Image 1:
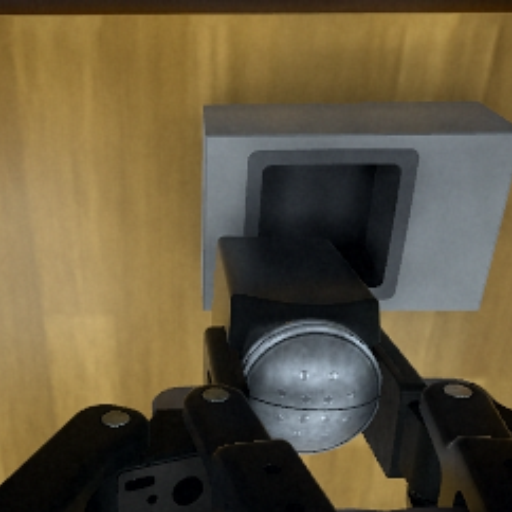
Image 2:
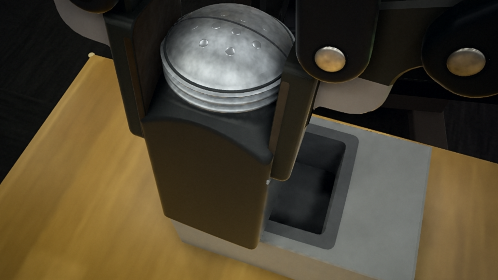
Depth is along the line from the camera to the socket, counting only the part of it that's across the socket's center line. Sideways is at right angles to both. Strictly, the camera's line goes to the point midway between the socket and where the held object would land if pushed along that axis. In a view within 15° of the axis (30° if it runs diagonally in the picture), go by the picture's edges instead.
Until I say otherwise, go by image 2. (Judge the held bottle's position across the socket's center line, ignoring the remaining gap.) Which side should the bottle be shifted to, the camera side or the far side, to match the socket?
The far side, 10.8 mm.
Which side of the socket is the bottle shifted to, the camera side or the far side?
The camera side, 10.8 mm.
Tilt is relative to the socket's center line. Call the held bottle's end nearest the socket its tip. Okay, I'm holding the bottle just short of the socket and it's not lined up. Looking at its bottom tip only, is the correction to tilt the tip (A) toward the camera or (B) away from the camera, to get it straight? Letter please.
B
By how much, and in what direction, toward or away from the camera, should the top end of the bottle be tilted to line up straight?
7° toward the camera
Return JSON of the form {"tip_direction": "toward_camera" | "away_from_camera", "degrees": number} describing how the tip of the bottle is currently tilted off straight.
{"tip_direction": "toward_camera", "degrees": 7}
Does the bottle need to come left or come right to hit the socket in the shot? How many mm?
Right, 20.6 mm
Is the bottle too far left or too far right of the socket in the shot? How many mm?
Left, 20.6 mm
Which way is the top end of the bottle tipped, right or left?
It's tipped right.
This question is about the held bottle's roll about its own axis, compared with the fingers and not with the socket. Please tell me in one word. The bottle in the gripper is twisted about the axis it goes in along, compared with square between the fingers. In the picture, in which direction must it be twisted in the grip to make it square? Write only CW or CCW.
CCW
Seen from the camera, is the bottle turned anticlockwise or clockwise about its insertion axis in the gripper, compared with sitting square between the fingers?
Clockwise
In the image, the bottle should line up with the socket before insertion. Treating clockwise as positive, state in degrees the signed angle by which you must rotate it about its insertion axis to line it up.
-3°
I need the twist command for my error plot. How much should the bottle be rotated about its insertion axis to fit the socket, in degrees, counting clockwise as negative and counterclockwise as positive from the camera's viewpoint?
3°
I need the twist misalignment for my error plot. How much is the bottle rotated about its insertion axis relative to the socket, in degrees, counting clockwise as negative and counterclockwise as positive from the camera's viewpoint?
-3°
